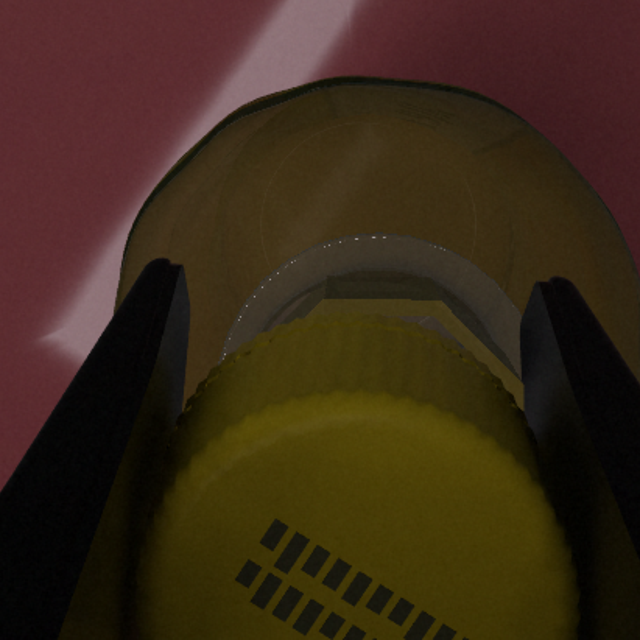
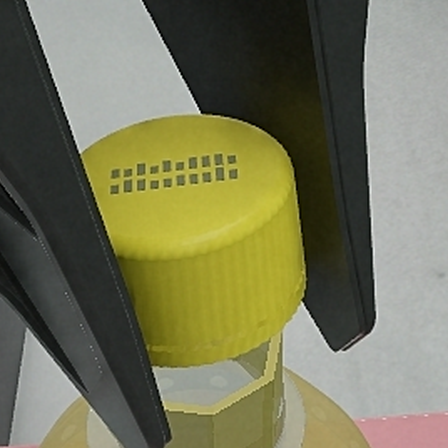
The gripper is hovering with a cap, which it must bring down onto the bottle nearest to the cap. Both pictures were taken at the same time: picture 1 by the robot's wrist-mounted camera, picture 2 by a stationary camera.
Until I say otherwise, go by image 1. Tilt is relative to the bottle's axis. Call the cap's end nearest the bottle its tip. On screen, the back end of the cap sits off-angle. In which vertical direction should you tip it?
Up

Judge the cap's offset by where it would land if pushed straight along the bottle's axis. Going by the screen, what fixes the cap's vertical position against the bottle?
Bring it higher

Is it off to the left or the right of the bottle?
left

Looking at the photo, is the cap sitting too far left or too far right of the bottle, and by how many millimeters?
Too far left, 2.6 mm

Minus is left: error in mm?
-2.6 mm
